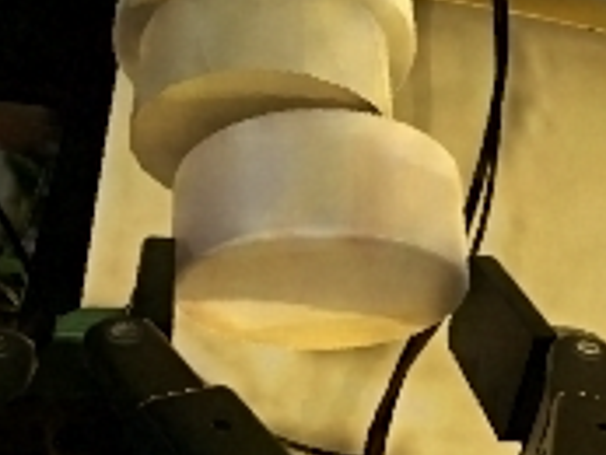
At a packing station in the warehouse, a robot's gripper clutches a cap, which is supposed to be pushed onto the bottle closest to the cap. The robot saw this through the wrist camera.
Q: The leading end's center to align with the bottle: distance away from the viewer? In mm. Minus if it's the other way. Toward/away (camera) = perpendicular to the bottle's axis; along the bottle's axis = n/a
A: -10.1
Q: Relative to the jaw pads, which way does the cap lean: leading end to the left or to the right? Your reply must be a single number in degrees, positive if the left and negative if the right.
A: 0
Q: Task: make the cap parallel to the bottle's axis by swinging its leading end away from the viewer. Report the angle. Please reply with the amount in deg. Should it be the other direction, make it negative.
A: -1
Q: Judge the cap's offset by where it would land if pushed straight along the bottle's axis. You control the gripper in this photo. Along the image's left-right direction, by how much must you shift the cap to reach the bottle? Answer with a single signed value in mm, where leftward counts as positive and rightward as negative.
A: +11.7 mm
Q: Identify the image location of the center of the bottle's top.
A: [262, 150]
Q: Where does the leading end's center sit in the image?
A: [316, 188]
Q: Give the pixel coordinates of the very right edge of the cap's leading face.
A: [456, 188]
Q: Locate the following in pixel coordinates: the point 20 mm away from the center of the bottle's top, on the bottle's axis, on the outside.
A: [259, 237]
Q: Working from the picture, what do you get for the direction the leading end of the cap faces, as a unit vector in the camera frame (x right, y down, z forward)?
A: [0.03, -0.87, 0.49]
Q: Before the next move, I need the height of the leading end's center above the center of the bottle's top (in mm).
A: 3.3
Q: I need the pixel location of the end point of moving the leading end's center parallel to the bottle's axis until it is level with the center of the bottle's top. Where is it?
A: [316, 175]
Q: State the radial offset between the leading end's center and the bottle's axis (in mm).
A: 15.4
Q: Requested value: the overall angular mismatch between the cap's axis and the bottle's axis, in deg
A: 1
